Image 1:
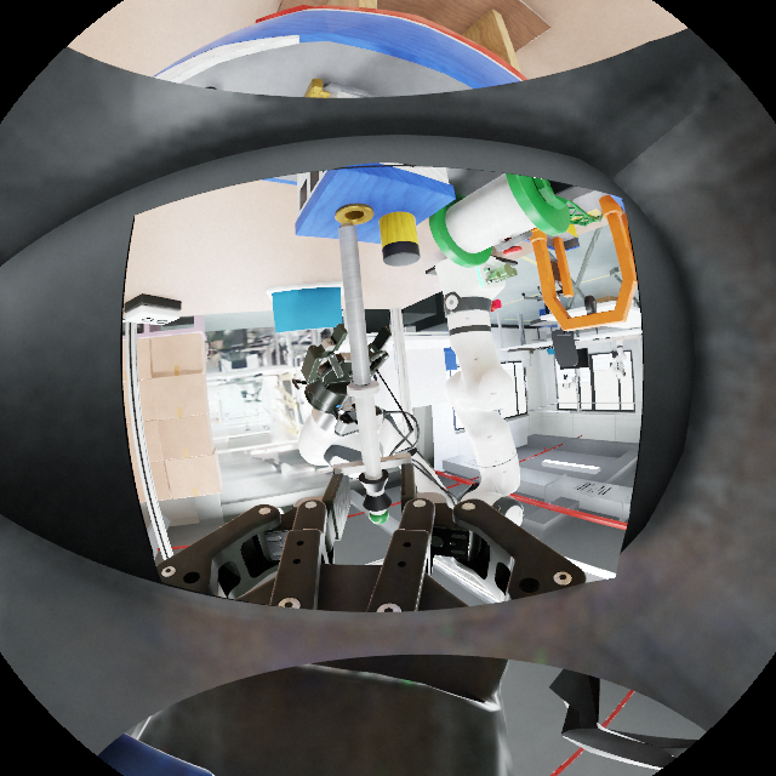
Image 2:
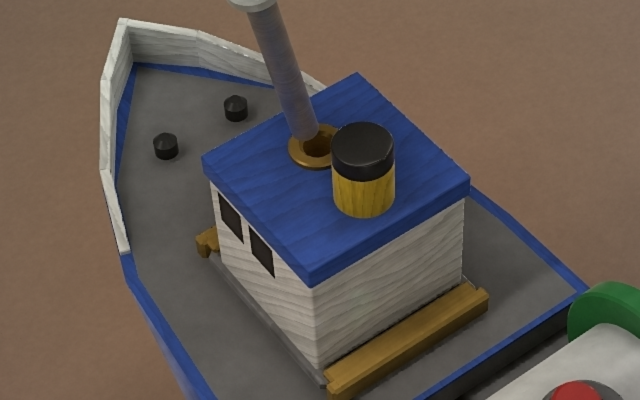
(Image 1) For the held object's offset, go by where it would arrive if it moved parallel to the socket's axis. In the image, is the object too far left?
Yes

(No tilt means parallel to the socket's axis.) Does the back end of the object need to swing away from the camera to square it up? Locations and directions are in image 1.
No

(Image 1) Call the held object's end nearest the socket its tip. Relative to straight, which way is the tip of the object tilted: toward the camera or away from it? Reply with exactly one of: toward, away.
toward
